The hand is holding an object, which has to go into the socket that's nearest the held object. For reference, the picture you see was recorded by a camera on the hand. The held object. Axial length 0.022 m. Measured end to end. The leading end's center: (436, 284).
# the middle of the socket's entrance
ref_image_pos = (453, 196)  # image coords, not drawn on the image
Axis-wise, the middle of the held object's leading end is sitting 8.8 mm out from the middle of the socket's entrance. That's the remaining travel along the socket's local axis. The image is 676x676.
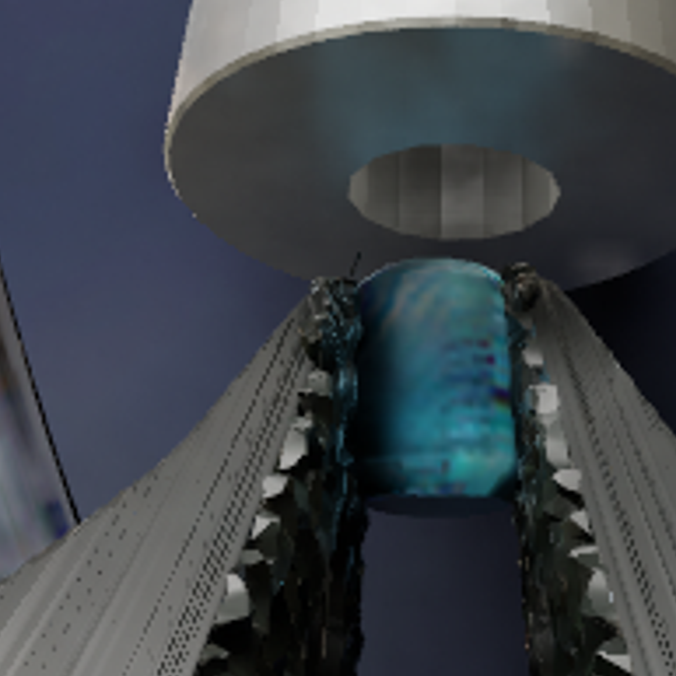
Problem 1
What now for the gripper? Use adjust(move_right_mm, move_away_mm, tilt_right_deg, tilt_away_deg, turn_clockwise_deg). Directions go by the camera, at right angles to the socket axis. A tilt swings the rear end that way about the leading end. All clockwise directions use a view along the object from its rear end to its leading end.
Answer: adjust(1.6, -1.9, 0, 1, 0)

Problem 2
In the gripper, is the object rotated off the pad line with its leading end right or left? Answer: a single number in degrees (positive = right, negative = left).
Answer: 1
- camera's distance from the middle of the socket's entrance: 10.5 cm
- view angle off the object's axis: 66 degrees
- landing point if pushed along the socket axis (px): (437, 204)
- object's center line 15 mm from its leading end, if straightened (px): (433, 432)
